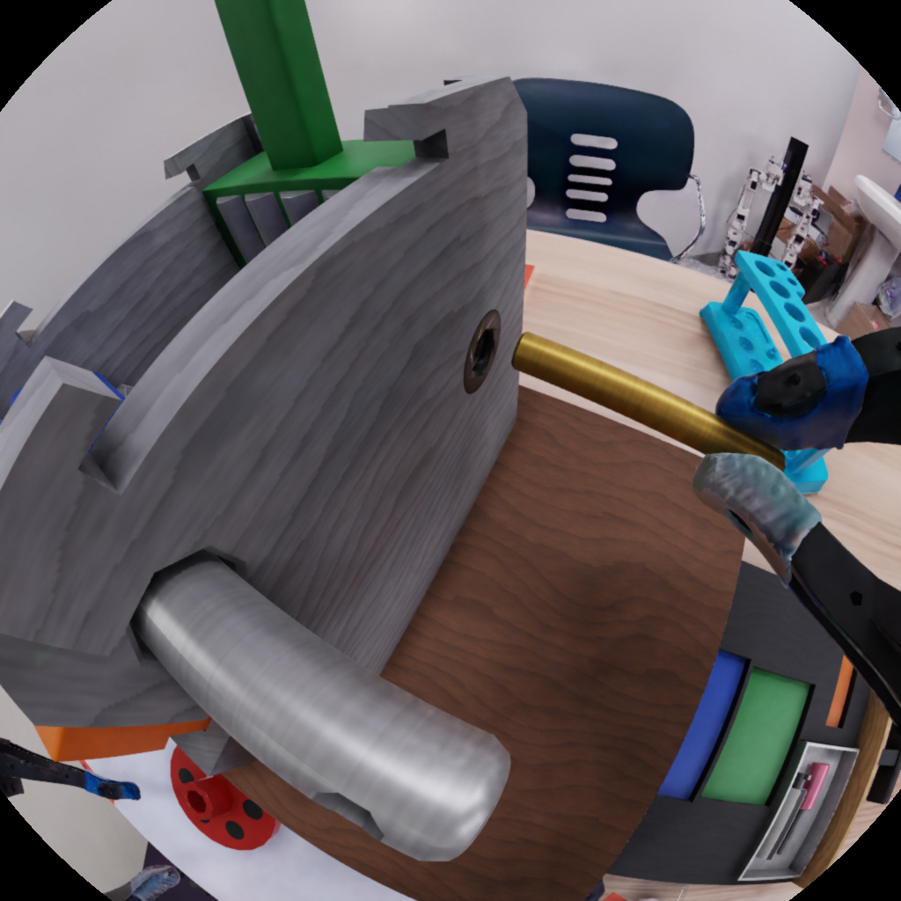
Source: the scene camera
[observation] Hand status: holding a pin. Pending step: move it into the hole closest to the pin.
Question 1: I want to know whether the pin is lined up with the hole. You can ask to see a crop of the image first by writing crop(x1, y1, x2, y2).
crop(390, 230, 670, 510)
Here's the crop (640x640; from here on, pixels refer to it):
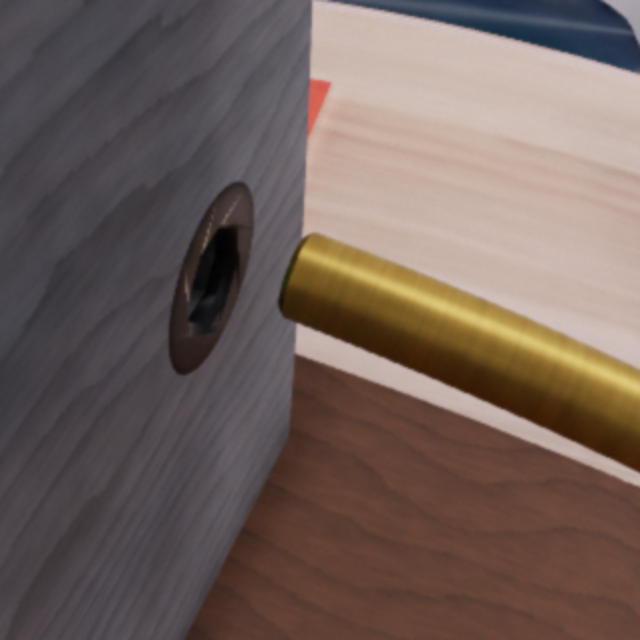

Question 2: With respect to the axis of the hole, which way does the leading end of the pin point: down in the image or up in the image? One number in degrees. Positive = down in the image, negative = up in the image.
-2

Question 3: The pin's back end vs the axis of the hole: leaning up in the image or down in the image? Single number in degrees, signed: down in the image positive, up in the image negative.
2

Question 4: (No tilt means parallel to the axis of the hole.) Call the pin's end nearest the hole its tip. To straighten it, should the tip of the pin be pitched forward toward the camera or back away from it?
The tip should be pitched back away from the camera.

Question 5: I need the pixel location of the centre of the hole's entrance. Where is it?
x=212, y=278

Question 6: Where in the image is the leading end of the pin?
x=293, y=272

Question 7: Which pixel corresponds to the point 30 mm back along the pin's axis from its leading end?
x=616, y=409

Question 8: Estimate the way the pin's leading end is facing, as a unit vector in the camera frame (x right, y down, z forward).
[-0.88, -0.40, 0.25]

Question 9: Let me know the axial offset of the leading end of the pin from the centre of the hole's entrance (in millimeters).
6.7 mm

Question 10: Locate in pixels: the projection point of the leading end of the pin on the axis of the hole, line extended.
x=282, y=302

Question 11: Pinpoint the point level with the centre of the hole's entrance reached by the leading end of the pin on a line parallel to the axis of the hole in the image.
x=223, y=249

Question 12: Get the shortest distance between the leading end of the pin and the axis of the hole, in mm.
2.8 mm
